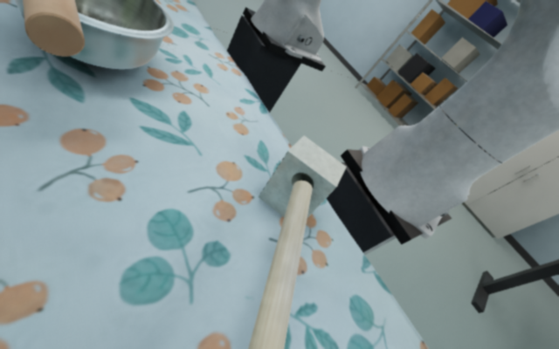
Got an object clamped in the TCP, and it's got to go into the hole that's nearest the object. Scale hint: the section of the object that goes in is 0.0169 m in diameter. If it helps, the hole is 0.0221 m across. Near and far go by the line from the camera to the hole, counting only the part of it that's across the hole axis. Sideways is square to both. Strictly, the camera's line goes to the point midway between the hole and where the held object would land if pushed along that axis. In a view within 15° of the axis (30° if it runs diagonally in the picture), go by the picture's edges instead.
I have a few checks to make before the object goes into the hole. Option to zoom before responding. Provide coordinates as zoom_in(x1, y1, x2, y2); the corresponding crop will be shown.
zoom_in(250, 140, 350, 240)
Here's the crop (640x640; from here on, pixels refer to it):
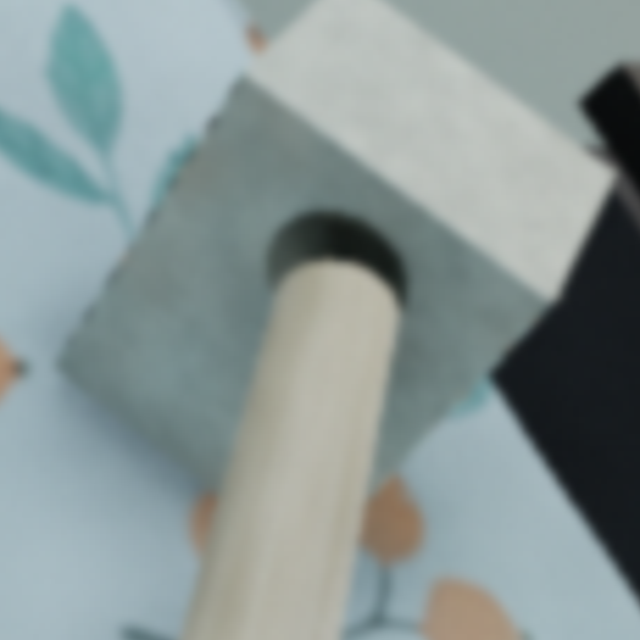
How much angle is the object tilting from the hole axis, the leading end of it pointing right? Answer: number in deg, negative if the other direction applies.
-14
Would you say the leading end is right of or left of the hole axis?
right
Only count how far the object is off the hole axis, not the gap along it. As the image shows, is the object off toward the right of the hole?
Yes
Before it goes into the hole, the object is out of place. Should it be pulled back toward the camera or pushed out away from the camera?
Pushed out
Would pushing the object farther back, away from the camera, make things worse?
No
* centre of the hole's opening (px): (335, 278)
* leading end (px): (336, 305)
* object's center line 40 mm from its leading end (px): (287, 523)
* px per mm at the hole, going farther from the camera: 5.5
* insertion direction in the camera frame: [0.42, -0.45, 0.79]
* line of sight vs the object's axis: 41°
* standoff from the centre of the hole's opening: 13.8 mm
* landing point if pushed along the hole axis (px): (369, 259)
